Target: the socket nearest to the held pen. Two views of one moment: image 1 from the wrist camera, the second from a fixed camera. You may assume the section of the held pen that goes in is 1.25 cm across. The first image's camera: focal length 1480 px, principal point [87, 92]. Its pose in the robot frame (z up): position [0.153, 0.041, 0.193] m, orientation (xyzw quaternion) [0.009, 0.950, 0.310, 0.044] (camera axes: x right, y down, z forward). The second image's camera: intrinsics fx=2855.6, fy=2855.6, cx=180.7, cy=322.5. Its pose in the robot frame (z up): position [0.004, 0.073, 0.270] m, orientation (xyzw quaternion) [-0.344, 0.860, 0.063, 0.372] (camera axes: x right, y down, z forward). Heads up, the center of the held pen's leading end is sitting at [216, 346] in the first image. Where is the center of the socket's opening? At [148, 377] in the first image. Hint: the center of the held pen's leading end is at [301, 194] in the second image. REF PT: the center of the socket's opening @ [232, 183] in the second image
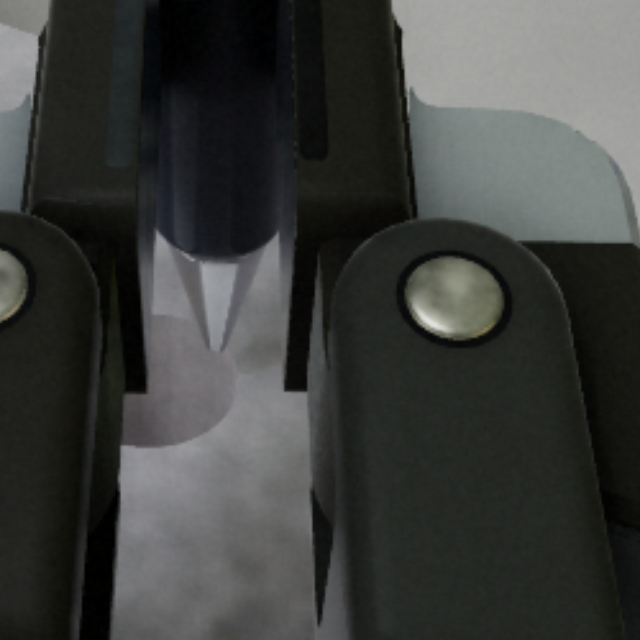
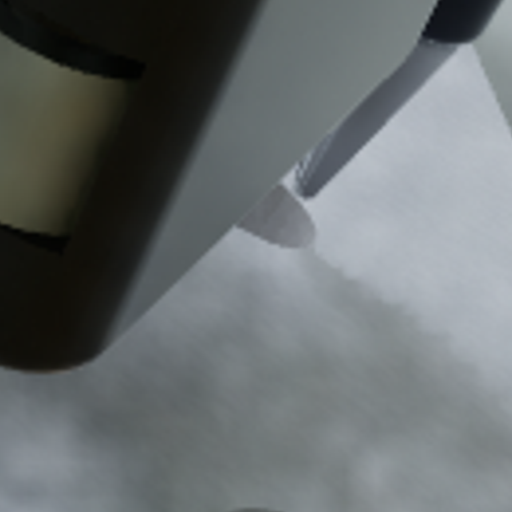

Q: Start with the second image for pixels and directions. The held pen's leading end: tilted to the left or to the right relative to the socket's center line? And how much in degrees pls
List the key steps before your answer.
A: Leading end at [301, 194]
10 mm back along its center line: [357, 101]
If it were straight, that would be at [367, 104]
The difference has a component of 9.7 px to the left
At about 11.75 px/mm, that's 9.7 / 11.75 = 0.8 mm
Its rear end leans asin(0.8 / 10) = 5° that way, so its leading end points to the right
Answer: right, 5 degrees
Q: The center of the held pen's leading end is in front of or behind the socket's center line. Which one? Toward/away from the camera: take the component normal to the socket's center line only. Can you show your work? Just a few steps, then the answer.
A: The second image: leading end at [301, 194], socket at [232, 183]
The first image: leading end at [216, 346], socket at [148, 377]
Let g be the gap along the axis, d the offset away from the second image's camera, and s the offset to the right in the second image
s ≈ 5.5 mm
In the second image it looks 2.7 mm out along the axis: 0.95 g + 0.32 d = 2.7
In the first image it looks 6.8 mm across the axis (right is positive): -0.59 d + 0.81 s = 6.8
Solving: g = 4.2 mm, d = -4.0 mm
Answer: in front
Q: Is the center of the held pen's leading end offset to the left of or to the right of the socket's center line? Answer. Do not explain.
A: right
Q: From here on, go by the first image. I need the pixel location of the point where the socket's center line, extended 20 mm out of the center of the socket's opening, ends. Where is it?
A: [144, 228]
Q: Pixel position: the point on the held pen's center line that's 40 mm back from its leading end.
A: [218, 46]
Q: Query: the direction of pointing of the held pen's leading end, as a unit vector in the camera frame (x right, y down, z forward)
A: [0.06, 0.73, 0.69]
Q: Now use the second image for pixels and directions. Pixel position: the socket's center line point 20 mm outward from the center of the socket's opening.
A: [360, 2]
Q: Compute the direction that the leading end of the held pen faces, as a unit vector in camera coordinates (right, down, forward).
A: [-0.45, 0.77, 0.45]
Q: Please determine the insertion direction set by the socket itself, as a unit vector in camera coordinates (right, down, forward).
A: [-0.54, 0.76, 0.36]
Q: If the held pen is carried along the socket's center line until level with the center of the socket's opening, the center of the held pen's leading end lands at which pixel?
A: [274, 231]
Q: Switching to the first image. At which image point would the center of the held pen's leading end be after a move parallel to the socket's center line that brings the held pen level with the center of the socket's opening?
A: [215, 375]
